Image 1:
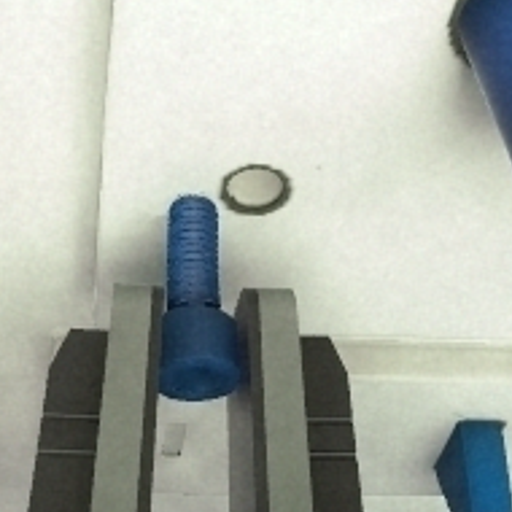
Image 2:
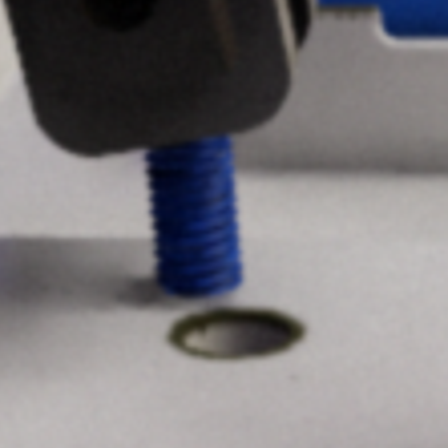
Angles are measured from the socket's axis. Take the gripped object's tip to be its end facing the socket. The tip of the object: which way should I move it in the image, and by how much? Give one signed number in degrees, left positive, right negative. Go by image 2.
4°

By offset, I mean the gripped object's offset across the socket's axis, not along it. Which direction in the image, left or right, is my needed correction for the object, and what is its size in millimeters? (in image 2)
Right, 3.1 mm

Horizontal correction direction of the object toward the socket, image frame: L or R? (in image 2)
R

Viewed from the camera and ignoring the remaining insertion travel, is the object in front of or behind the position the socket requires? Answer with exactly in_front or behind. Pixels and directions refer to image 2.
behind
